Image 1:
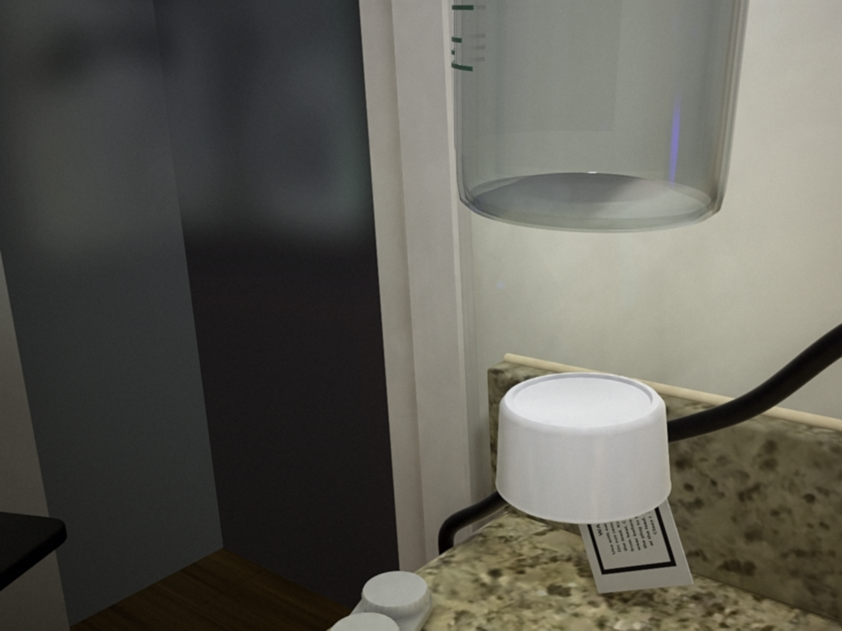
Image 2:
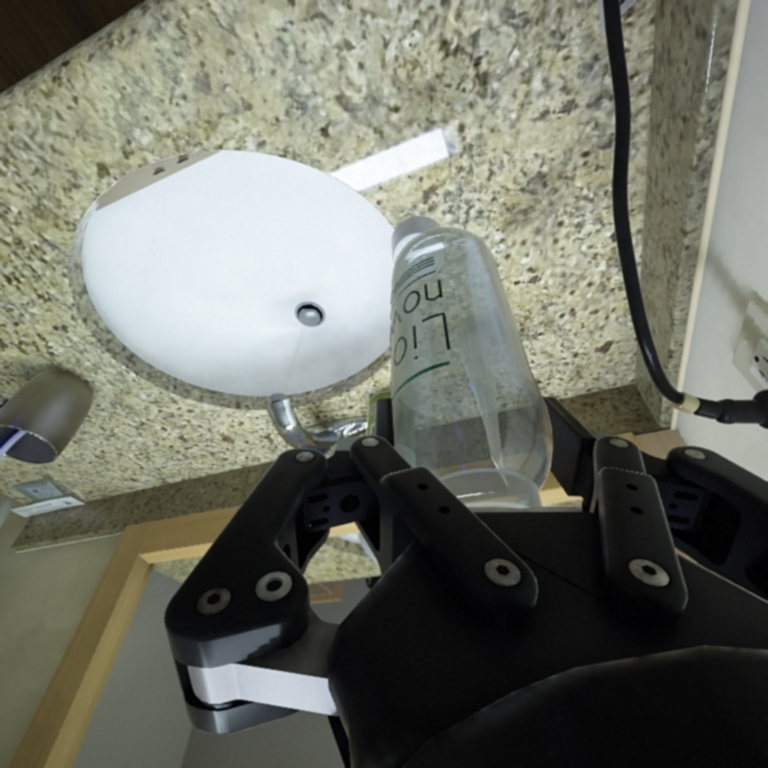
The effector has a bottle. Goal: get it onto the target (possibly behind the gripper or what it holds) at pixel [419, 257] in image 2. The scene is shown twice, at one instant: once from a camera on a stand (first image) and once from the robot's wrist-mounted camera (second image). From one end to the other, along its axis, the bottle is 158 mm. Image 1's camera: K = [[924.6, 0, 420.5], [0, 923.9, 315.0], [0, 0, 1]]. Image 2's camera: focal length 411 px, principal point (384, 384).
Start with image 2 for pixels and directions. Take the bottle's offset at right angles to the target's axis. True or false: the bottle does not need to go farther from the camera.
False
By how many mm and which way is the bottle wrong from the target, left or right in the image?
12.7 mm right
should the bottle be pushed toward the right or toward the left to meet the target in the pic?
toward the left
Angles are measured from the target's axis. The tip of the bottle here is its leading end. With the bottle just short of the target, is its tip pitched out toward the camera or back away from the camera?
Out toward the camera
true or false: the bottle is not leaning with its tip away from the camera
true
